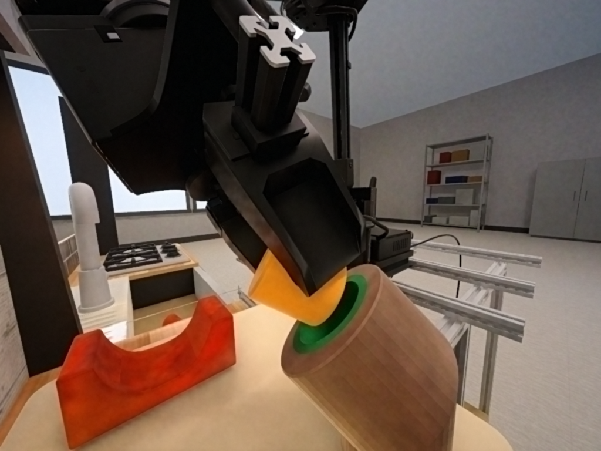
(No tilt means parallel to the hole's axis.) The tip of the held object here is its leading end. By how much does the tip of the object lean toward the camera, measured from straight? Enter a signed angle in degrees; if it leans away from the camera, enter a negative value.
-7°
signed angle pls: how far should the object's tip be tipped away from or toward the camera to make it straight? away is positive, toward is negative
-7°
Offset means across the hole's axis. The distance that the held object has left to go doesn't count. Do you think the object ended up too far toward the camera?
No
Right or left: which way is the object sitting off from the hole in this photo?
right
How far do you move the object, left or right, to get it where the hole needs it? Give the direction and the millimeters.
4.5 mm left
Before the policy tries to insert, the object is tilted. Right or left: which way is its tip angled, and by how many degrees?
Right, 20 degrees
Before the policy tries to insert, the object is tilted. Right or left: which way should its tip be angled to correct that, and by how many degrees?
Left, 20 degrees
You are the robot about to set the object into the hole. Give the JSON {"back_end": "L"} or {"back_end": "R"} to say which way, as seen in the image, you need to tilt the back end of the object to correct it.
{"back_end": "R"}
